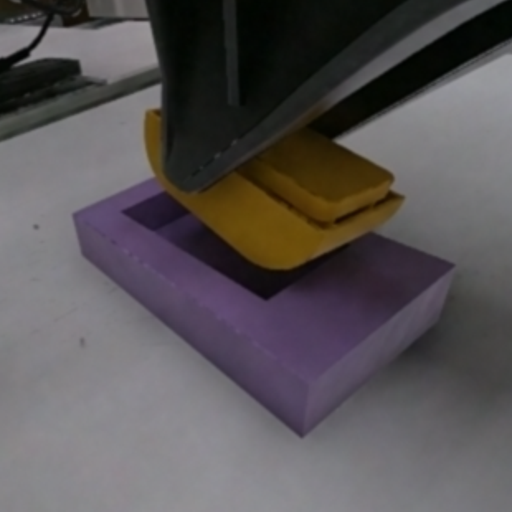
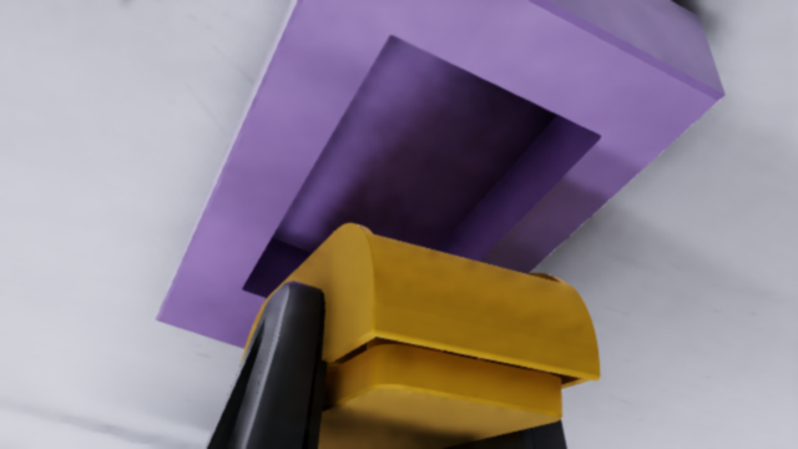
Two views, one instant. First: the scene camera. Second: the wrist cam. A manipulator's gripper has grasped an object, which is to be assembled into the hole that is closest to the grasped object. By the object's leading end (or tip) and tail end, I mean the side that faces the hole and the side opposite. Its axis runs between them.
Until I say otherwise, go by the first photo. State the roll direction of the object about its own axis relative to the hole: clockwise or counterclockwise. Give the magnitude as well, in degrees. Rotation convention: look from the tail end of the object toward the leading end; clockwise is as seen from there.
Clockwise, 1 degree
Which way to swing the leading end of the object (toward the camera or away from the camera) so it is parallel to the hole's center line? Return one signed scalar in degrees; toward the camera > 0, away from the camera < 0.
+4
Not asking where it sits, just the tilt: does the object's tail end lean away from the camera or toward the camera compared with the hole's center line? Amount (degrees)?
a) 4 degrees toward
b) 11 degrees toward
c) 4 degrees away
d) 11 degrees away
a
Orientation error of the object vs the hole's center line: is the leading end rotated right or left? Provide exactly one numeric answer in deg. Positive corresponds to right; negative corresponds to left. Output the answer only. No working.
-15
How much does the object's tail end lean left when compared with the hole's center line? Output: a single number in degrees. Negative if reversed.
-15
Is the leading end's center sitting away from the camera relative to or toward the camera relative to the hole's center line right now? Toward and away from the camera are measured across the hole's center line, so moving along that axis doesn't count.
Toward
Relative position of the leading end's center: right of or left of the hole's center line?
Right
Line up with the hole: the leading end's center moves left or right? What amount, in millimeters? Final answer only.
Left, 6.6 mm
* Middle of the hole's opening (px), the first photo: (221, 226)
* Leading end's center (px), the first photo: (243, 208)
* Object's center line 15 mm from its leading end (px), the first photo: (259, 162)
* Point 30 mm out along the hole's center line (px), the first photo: (218, 132)
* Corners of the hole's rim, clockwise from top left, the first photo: (119, 211), (192, 177), (351, 244), (266, 301)
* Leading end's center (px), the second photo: (390, 286)
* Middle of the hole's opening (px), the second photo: (395, 224)
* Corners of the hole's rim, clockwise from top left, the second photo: (390, 34), (602, 136), (397, 344), (241, 289)
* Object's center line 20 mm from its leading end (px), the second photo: (381, 408)
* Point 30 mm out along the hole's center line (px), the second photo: (374, 386)
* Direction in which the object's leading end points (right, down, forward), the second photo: [0.06, -0.90, 0.43]
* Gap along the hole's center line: 7.5 mm
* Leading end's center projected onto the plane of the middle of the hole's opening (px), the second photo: (394, 251)
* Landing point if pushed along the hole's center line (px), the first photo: (243, 229)
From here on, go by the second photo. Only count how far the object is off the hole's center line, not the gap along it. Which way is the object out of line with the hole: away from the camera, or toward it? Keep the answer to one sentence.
It is out of line away from the camera.
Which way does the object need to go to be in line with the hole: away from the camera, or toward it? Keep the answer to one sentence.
It needs to go toward the camera.
